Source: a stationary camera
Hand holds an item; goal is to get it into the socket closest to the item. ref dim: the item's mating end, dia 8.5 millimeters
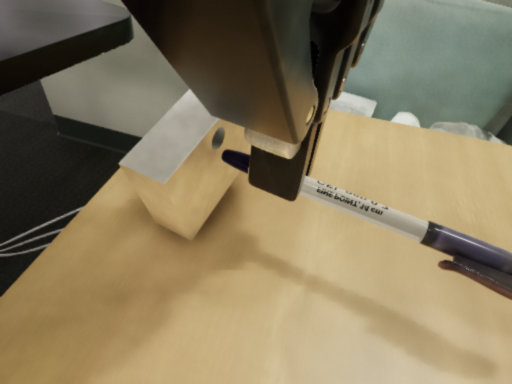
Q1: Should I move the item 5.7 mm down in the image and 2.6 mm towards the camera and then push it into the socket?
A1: No. That move goes the wrong way. Shift the item 5.7 mm up in the image and 2.6 mm towards the camera. Then push it straight in.
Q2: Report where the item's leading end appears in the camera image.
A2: (223, 154)
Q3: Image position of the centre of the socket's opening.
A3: (218, 138)
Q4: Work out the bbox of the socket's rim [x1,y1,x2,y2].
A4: [211, 127, 224, 149]
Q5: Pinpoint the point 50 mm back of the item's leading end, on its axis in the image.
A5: (328, 195)
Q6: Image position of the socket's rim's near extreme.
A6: (213, 136)
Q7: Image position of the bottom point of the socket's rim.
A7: (214, 149)
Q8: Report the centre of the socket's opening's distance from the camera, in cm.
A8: 14.6 cm
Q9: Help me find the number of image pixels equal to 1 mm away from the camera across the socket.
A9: 1.0
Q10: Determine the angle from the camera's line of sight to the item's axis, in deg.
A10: 66 degrees
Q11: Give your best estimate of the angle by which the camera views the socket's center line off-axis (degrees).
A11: 63 degrees
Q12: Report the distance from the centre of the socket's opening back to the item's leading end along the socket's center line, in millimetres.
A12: 3.6 mm
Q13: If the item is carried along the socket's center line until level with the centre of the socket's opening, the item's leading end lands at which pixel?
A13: (216, 151)
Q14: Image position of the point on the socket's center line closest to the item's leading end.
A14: (225, 141)
